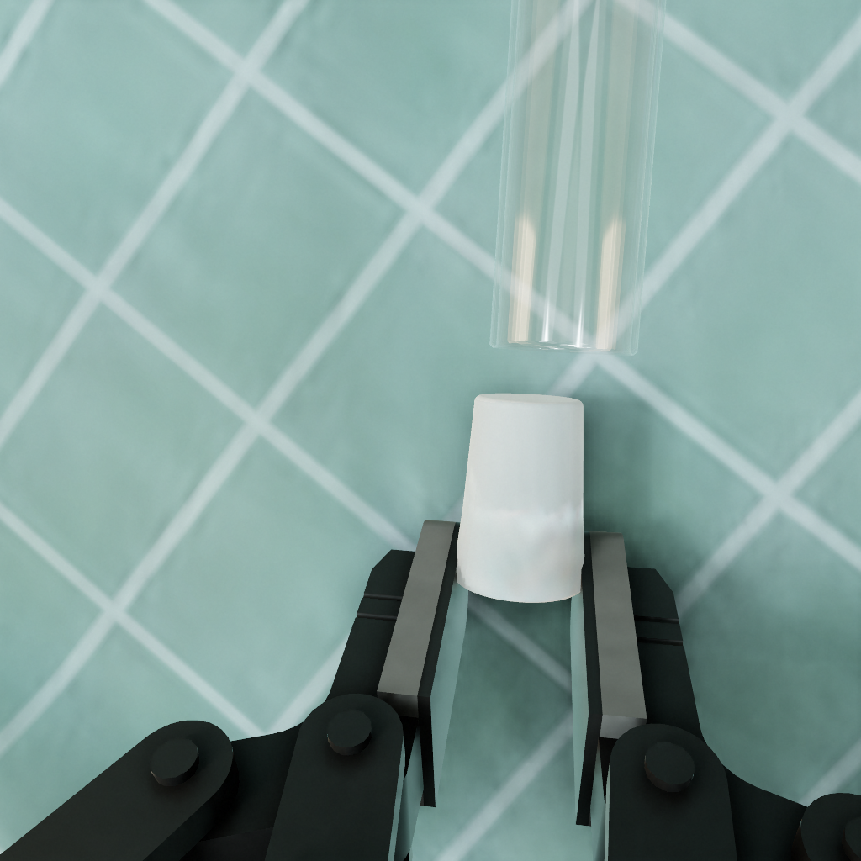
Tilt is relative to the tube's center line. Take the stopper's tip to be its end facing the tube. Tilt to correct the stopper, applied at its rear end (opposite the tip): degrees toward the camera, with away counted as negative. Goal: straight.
2°
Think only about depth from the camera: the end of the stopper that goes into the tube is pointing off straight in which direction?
Toward the camera
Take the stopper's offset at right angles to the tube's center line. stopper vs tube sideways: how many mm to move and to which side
4.2 mm, right
